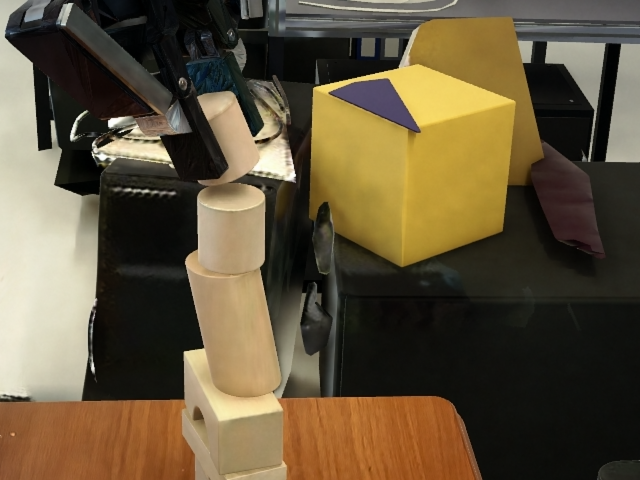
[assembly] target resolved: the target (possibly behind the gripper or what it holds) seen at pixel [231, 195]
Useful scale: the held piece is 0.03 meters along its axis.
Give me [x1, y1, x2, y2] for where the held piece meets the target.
[160, 70, 310, 220]
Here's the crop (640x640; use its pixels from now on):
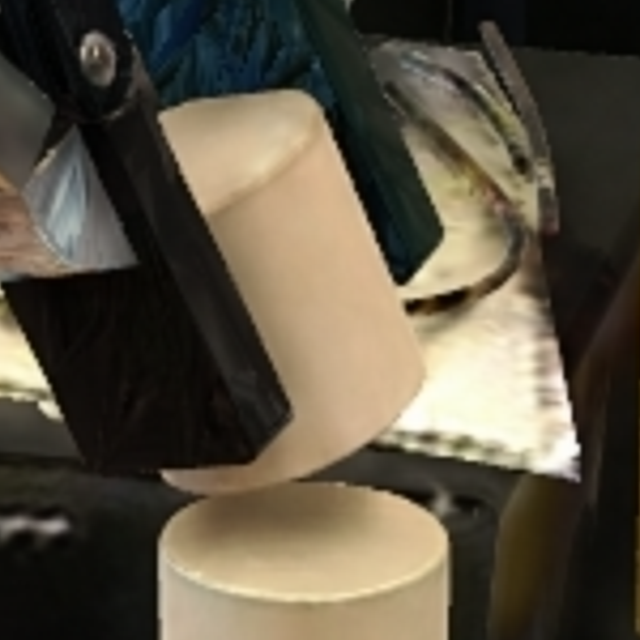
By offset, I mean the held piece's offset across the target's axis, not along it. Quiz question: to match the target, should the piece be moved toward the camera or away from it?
Toward it
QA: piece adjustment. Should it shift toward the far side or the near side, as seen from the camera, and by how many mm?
Near side, 11 mm
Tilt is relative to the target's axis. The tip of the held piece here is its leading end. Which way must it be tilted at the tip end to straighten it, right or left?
left
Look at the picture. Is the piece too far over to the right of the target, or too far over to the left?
left
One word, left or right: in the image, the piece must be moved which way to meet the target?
right
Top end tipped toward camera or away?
toward
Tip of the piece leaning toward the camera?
No
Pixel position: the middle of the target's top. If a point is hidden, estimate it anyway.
(306, 535)
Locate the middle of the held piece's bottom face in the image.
(293, 418)
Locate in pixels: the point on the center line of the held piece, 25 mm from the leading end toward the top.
(199, 202)
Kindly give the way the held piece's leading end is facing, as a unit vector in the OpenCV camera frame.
[0.33, 0.81, 0.48]
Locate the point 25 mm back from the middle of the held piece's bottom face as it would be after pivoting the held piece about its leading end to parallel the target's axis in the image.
(294, 179)
